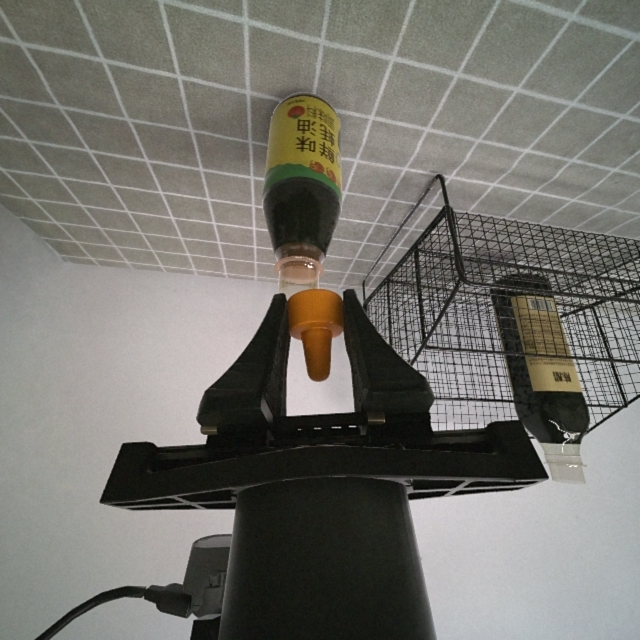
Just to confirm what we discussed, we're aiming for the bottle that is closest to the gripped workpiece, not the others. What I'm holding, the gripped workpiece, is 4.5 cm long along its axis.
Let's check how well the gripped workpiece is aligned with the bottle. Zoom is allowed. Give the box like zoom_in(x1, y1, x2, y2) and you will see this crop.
zoom_in(210, 210, 460, 460)
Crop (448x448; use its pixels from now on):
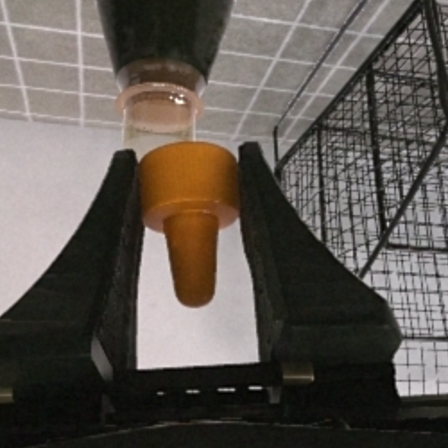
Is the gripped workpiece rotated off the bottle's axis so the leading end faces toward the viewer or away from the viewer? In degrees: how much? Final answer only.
4° away
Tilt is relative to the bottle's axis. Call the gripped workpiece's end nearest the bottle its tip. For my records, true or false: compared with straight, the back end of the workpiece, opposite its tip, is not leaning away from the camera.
True
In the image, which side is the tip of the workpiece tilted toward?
Left
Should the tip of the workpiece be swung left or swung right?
It should be swung right.
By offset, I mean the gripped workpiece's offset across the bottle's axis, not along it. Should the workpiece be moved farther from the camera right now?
Yes
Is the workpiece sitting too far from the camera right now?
No
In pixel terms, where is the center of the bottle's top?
(159, 115)
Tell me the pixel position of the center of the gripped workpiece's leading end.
(187, 166)
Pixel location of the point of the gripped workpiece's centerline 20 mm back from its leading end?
(191, 225)
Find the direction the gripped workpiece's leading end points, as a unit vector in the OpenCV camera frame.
[-0.06, -0.91, 0.41]
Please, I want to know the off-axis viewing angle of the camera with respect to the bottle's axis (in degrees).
60
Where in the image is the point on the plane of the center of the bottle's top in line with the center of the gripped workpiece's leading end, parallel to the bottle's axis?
(189, 97)
